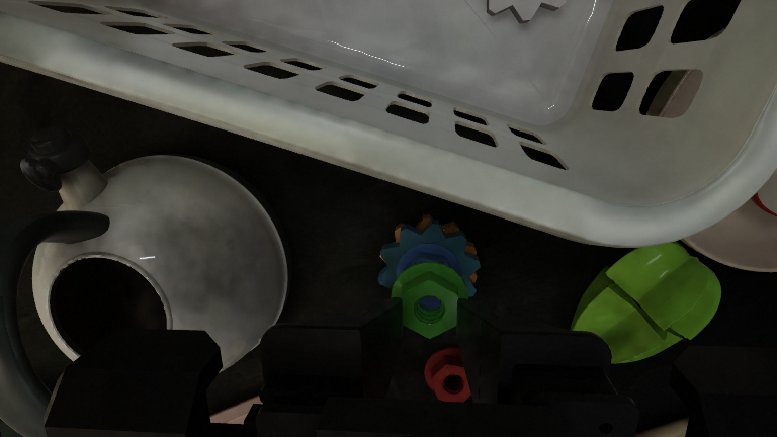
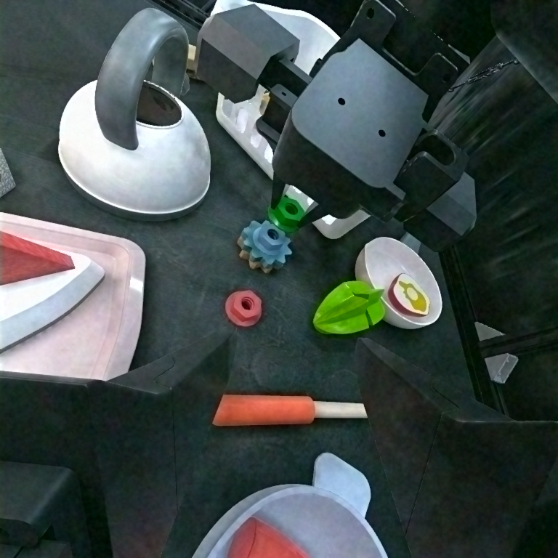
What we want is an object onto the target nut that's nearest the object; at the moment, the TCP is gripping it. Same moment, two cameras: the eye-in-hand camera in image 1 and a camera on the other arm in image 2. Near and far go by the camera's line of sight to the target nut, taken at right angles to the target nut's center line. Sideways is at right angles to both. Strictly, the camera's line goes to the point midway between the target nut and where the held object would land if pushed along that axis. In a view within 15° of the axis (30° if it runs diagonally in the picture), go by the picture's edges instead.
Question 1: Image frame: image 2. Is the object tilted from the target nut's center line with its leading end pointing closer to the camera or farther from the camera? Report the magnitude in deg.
1° farther
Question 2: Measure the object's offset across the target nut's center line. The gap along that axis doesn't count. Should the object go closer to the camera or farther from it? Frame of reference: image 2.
Closer
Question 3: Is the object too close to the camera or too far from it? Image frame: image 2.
Too far
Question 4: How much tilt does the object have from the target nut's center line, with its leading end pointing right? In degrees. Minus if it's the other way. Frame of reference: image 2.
1
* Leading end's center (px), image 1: [429, 297]
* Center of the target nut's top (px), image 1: [428, 283]
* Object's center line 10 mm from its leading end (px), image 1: [429, 307]
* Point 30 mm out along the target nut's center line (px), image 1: [429, 310]
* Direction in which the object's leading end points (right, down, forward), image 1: [0.09, -0.27, 0.96]
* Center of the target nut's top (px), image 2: [273, 234]
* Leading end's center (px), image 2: [285, 217]
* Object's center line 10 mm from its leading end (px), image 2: [290, 210]
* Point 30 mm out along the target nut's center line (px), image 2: [287, 213]
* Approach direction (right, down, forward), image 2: [-0.43, 0.46, 0.78]
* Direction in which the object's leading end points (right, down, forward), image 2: [-0.41, 0.45, 0.79]
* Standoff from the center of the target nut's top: 22 mm
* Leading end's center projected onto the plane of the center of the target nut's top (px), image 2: [274, 232]
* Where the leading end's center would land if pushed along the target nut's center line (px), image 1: [429, 277]
